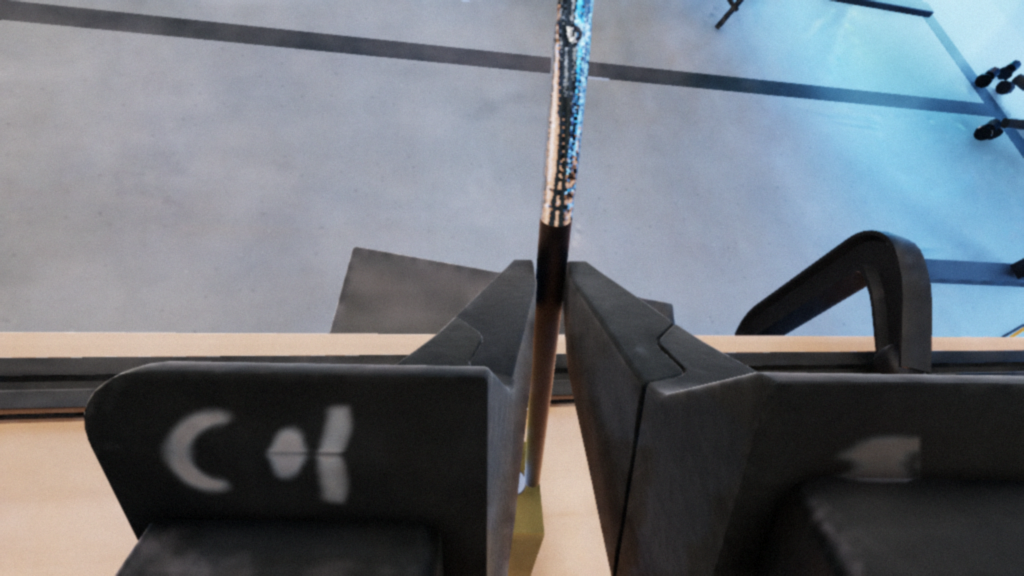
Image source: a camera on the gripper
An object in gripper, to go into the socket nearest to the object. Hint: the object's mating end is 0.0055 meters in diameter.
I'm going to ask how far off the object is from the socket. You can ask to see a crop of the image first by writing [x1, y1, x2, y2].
[480, 420, 580, 520]
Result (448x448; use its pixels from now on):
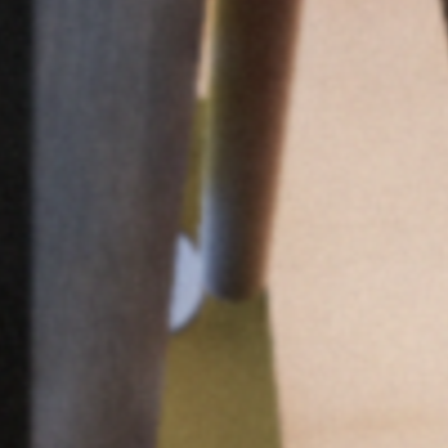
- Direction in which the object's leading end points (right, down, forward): [-0.02, 0.72, 0.70]
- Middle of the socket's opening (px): (141, 276)
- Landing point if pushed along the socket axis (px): (229, 293)
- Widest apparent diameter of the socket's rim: 124 px
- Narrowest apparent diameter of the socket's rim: 116 px
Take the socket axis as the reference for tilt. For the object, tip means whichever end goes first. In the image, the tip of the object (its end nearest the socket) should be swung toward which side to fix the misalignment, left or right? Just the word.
left
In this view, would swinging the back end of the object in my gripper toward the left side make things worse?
Yes
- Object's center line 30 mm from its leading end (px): (253, 53)
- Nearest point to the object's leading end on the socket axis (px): (144, 260)
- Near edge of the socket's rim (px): (126, 334)
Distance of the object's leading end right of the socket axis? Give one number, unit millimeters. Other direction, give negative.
6.4
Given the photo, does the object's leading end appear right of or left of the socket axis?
Right
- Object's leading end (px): (233, 277)
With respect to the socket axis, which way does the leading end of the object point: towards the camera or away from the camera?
Away
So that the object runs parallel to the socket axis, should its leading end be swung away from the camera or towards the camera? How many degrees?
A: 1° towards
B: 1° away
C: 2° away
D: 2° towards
D
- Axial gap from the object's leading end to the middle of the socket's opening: 2.4 mm
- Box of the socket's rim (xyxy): [79, 218, 202, 336]
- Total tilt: 5°
